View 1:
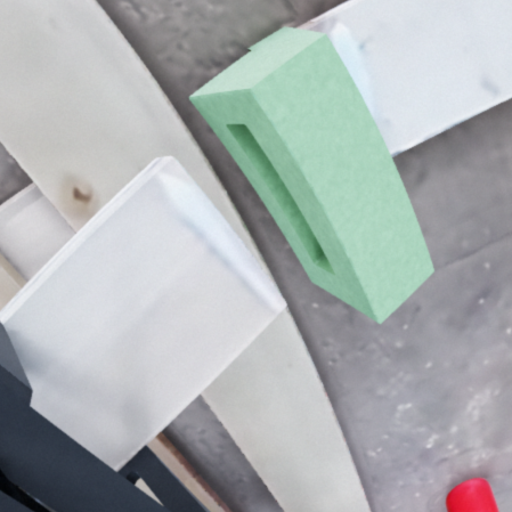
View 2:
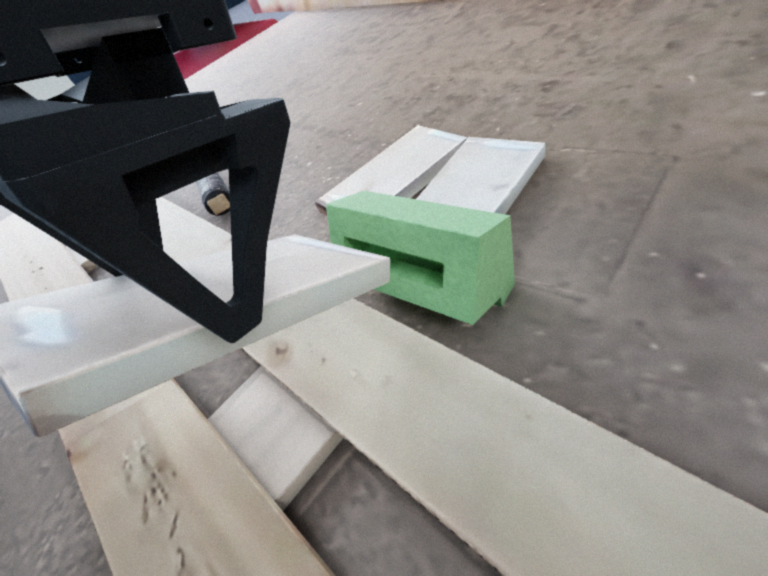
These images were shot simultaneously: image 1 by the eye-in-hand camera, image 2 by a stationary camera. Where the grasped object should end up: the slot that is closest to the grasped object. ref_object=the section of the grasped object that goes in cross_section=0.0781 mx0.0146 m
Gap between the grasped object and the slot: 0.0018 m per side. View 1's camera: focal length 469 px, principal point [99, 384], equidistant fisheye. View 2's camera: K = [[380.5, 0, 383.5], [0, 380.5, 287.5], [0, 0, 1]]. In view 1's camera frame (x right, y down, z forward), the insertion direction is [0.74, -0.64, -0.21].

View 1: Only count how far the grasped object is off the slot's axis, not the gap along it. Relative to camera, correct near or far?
Far
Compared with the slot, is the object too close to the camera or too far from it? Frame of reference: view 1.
Too close
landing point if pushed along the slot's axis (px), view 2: [373, 239]
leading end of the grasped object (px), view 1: [230, 232]
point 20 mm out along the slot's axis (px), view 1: [253, 230]
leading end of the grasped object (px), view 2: [339, 256]
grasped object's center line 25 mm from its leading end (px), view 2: [308, 266]
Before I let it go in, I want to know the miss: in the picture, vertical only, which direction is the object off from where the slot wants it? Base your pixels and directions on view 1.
Up
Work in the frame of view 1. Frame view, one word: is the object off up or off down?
up
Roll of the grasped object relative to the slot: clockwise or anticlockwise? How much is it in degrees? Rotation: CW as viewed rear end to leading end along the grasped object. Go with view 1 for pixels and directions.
2° anticlockwise
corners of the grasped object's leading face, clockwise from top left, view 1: [160, 155], [176, 153], [289, 305], [269, 296]
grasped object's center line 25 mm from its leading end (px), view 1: [185, 276]
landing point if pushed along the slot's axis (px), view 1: [288, 183]
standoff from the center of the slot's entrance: 32.0 mm
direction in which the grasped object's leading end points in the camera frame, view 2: [0.62, -0.29, 0.73]
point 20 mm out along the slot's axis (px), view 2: [369, 272]
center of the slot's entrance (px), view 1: [285, 201]
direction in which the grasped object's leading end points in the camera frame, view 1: [0.70, -0.71, -0.11]
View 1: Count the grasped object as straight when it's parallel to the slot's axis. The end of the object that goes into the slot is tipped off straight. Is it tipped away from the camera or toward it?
away
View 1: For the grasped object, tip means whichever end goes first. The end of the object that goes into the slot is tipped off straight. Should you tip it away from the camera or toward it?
toward
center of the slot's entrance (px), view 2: [389, 261]
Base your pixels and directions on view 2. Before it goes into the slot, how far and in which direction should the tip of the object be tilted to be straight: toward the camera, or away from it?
5° toward the camera
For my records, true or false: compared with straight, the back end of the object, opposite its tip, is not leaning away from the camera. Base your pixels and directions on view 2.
True
